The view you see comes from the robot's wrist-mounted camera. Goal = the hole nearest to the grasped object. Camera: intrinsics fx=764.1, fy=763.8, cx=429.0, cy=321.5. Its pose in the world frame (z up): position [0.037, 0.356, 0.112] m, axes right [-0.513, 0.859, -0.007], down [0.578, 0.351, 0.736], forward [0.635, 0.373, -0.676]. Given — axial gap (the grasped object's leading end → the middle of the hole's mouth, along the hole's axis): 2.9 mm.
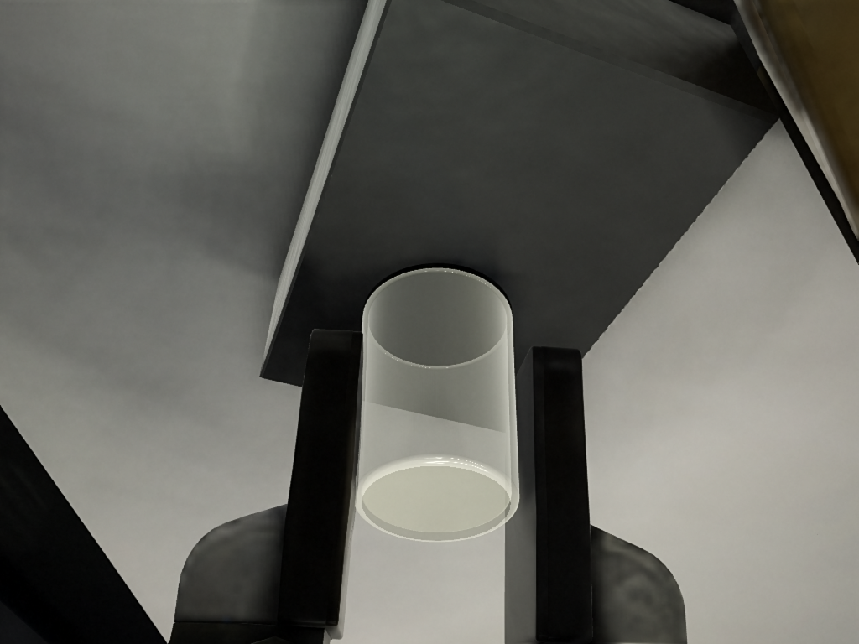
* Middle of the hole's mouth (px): (437, 317)
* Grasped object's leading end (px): (437, 321)
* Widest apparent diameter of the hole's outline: 149 px
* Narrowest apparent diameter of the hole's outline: 101 px
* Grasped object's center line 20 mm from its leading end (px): (437, 423)
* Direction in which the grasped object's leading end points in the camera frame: [0.01, -0.73, 0.68]
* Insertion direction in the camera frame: [0.01, -0.74, 0.68]
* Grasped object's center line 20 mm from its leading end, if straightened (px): (437, 424)
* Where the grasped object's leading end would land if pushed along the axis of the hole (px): (437, 308)

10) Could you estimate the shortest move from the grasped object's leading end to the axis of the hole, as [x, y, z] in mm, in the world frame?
[2.0, 1.2, 0.0]

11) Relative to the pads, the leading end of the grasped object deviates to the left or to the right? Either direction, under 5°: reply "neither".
neither

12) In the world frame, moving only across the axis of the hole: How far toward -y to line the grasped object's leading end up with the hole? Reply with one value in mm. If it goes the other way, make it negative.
-1.2

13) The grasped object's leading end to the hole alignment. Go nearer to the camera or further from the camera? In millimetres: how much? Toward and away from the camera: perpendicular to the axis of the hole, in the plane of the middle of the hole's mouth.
Further, 2.3 mm

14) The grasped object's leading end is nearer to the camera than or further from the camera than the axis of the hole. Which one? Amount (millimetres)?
Nearer, 2.3 mm

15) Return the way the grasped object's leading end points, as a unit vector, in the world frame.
[0.00, 0.00, -1.00]
